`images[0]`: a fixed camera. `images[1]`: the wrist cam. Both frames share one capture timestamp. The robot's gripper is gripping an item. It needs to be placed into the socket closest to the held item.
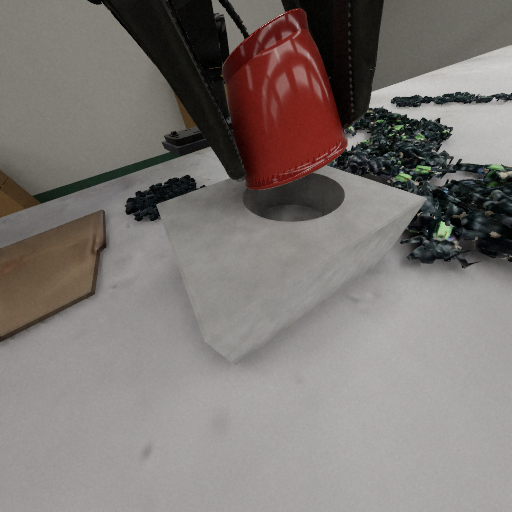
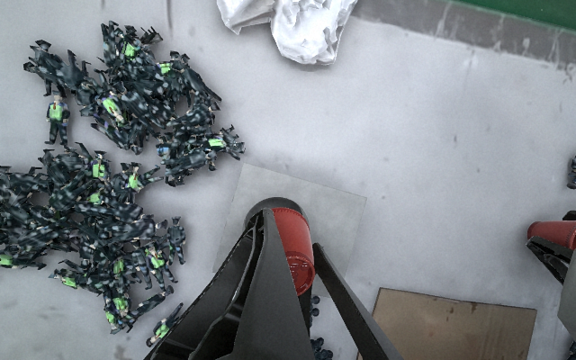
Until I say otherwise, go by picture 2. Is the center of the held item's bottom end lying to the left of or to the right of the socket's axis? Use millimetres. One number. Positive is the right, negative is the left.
-0.5
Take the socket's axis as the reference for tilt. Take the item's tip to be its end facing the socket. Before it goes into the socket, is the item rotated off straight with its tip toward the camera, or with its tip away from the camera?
It's rotated with its tip toward the camera.
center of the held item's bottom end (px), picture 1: [291, 165]
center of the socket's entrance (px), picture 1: [290, 191]
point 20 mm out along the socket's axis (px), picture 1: [293, 136]
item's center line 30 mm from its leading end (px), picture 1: [262, 55]
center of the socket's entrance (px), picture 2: [276, 230]
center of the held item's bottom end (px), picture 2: [277, 236]
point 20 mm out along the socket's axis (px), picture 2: [279, 240]
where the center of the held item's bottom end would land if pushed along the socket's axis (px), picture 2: [276, 231]
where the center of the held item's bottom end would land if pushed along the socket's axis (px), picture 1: [289, 191]
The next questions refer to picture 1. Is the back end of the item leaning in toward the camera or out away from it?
away
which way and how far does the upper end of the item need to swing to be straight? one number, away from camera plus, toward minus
-6°
